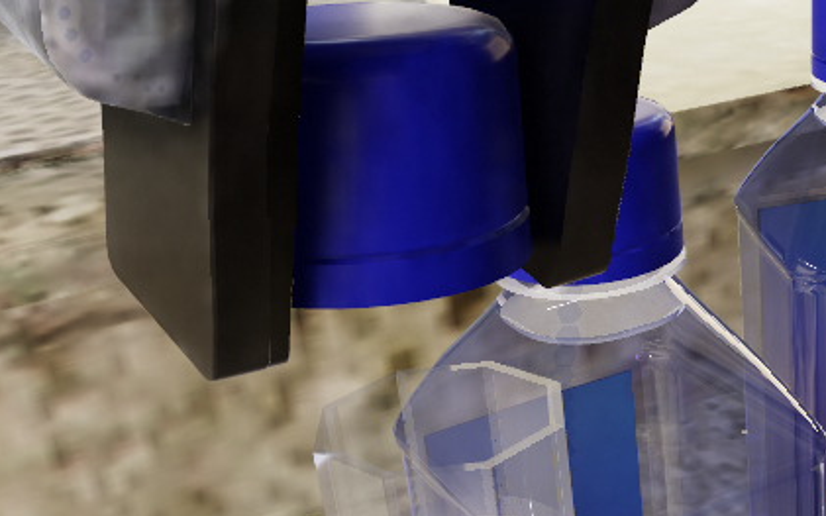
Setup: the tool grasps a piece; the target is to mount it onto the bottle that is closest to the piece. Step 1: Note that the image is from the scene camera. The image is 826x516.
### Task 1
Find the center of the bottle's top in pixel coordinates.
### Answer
(440, 415)

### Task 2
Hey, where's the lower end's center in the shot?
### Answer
(369, 258)

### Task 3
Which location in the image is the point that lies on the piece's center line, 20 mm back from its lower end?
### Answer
(347, 47)

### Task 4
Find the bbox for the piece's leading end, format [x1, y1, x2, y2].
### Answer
[203, 216, 531, 309]

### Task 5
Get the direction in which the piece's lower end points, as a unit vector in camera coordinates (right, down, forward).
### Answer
[0.02, 0.91, 0.41]

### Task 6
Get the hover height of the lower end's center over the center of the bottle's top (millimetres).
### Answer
15.6 mm

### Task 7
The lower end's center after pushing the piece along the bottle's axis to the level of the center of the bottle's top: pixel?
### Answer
(393, 401)

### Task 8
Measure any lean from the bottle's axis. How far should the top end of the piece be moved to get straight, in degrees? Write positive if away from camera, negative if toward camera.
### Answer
-4°

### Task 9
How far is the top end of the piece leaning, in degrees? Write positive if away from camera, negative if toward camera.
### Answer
+4°

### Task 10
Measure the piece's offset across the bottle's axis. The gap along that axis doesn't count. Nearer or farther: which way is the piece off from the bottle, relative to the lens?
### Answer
Farther

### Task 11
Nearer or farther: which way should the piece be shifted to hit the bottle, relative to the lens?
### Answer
Nearer

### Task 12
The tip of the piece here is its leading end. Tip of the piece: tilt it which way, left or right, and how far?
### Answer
3° to the right

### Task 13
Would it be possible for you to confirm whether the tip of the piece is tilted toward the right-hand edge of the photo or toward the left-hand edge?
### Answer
It is tilted toward the left-hand edge.
